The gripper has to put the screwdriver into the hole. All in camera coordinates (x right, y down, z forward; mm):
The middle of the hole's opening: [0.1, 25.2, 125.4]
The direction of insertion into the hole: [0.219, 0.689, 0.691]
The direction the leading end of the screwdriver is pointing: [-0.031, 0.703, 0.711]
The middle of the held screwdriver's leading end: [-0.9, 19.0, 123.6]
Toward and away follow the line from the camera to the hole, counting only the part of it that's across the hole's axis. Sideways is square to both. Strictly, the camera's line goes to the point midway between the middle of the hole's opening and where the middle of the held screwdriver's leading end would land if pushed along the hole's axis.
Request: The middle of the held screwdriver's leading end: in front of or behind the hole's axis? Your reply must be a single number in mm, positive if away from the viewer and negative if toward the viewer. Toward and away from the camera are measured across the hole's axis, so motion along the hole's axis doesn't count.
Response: 3
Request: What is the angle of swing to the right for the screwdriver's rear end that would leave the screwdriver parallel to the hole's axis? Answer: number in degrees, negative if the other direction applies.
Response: -13.6
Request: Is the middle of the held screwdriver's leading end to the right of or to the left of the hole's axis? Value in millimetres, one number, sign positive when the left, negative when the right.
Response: -1
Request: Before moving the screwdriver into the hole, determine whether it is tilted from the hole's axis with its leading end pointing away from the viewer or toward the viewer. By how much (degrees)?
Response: away, 4.7°
